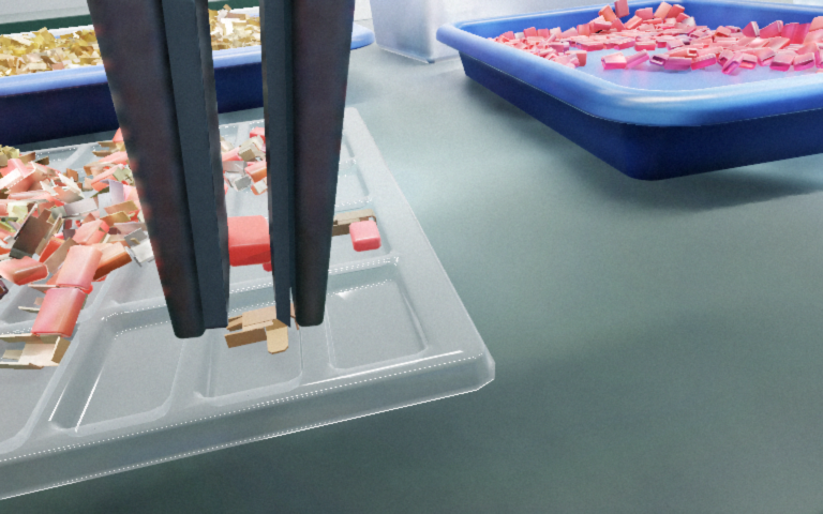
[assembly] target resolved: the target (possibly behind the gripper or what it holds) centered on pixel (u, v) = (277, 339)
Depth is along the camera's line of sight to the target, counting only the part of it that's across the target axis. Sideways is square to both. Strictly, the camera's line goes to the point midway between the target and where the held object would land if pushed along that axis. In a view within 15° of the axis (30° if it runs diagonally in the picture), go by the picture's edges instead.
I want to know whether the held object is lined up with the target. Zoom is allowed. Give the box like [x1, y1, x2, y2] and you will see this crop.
[150, 210, 420, 480]
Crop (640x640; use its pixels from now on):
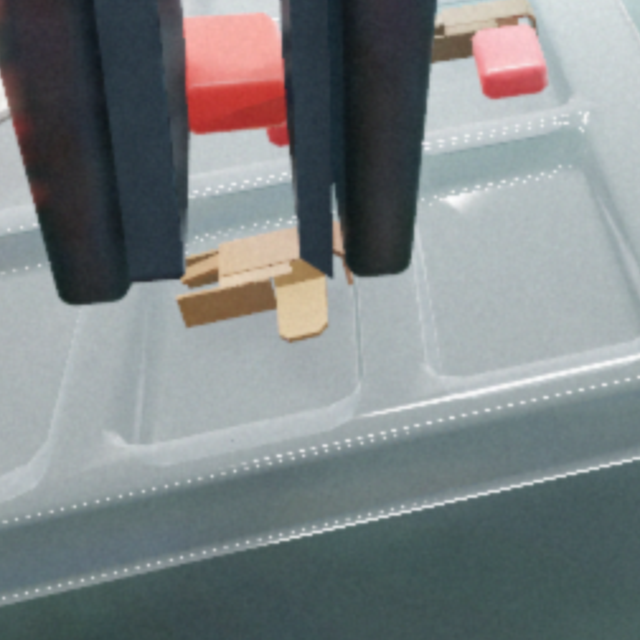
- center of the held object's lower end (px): x=233, y=99
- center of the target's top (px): x=301, y=307
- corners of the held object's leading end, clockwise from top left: x=173, y=69, x=279, y=61, x=297, y=131, x=181, y=142
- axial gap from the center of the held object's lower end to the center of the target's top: 25 mm
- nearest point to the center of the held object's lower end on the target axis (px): x=233, y=65
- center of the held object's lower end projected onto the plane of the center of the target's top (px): x=304, y=348
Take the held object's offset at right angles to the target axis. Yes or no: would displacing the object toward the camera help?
No
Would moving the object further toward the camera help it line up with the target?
No
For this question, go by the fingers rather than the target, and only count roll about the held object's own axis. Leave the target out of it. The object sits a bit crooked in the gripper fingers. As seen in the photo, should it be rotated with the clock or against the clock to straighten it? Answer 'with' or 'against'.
with
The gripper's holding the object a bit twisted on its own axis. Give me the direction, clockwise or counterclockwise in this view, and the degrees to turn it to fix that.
Clockwise, 4°
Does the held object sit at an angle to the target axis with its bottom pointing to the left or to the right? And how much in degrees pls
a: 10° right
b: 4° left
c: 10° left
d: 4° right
c
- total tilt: 10°
